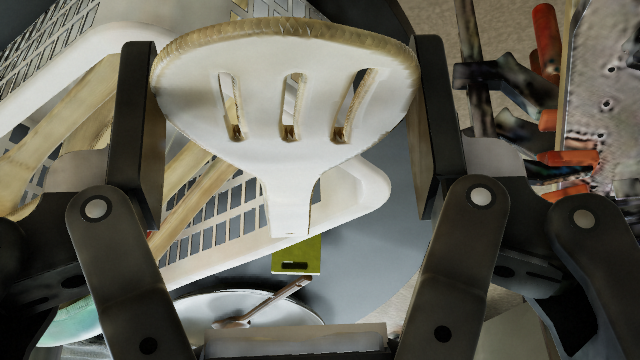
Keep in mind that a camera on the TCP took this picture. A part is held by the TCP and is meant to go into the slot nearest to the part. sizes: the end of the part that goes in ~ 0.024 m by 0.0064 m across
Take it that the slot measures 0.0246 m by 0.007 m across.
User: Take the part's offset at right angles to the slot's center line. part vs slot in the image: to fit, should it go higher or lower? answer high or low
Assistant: low
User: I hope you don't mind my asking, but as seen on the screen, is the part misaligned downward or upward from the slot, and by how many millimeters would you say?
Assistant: Upward, 6.1 mm
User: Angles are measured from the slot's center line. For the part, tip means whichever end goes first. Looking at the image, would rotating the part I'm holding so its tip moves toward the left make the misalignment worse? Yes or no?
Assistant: Yes
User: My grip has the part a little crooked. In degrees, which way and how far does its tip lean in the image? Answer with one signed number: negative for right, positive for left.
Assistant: 2°
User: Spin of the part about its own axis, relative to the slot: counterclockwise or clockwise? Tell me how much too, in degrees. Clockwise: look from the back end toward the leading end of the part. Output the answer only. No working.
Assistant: Counterclockwise, 5°
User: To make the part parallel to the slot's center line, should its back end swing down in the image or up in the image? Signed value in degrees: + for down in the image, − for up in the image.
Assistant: 1
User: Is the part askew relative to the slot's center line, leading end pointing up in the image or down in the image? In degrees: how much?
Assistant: Down, 1°
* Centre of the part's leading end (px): [288, 232]
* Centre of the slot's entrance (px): [294, 265]
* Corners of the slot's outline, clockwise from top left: [281, 261], [307, 262], [307, 269], [280, 268]
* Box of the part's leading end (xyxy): [269, 226, 307, 237]
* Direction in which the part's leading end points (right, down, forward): [-0.05, 0.19, 0.98]
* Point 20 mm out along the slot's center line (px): [293, 264]
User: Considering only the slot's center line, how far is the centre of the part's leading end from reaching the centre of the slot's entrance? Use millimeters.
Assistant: Unclear when looking along the axis: about 175 to 241 mm. A side view would settle it.
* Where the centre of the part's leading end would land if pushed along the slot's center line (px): [295, 258]
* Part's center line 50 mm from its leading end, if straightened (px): [286, 221]
